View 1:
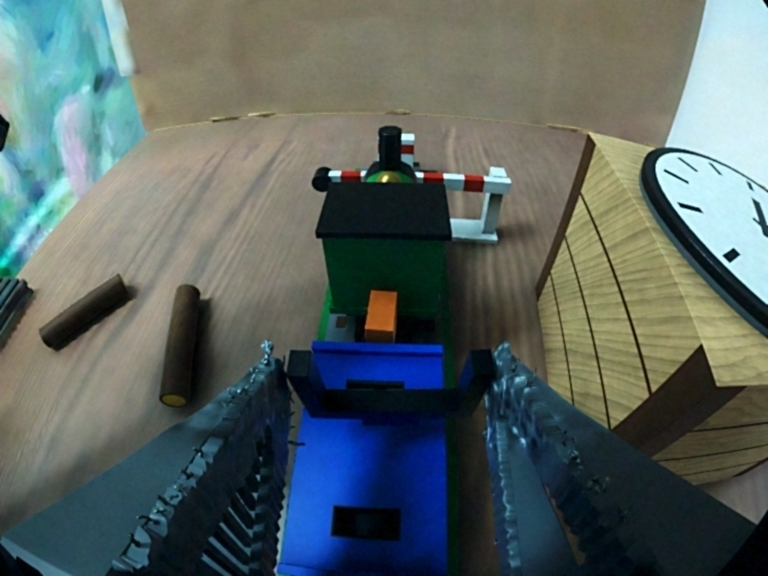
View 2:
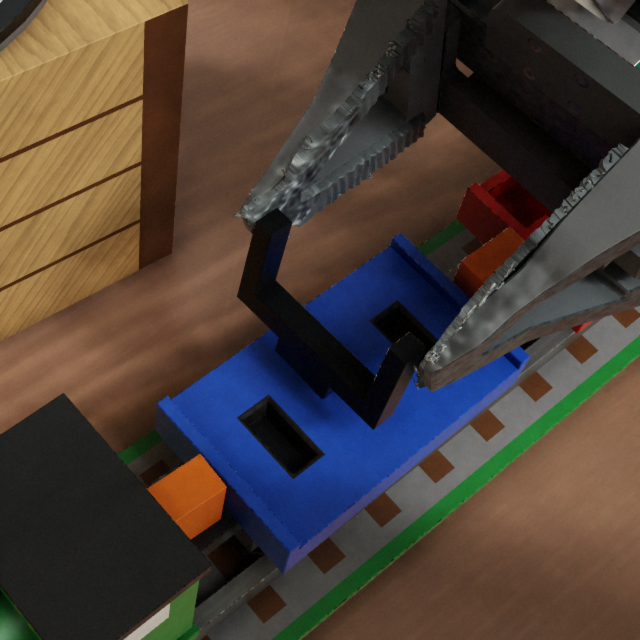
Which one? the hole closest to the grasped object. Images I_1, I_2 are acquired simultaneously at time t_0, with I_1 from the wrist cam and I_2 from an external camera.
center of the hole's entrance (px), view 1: (374, 393)
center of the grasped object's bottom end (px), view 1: (391, 417)
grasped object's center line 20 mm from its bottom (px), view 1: (391, 396)
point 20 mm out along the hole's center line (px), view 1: (372, 368)
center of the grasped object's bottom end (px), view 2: (307, 371)
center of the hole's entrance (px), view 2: (280, 436)
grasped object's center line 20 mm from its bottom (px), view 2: (321, 332)
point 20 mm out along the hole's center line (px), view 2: (289, 403)
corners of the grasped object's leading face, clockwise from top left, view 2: (274, 354), (292, 341), (340, 387), (322, 402)
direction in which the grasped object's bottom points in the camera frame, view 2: [-0.20, 0.55, 0.81]
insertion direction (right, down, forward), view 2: [-0.14, 0.52, 0.85]
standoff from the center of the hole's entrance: 1.1 cm
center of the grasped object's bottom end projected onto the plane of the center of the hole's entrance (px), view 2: (302, 389)
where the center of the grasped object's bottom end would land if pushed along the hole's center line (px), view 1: (391, 427)
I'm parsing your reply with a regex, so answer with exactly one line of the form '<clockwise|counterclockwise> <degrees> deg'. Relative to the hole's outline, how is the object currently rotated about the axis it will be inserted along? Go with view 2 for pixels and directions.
counterclockwise 2 deg
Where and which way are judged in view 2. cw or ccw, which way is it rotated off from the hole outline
ccw
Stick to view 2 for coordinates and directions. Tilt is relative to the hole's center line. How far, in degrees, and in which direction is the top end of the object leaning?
3° to the right
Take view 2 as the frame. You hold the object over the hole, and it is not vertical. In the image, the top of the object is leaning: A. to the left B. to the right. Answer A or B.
B
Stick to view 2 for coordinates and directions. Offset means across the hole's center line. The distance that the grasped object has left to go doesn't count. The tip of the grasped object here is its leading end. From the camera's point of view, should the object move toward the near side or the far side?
Toward the near side.
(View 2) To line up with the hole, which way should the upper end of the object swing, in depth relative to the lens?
Toward the lens
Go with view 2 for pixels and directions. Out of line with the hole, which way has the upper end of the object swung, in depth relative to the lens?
Away from the lens
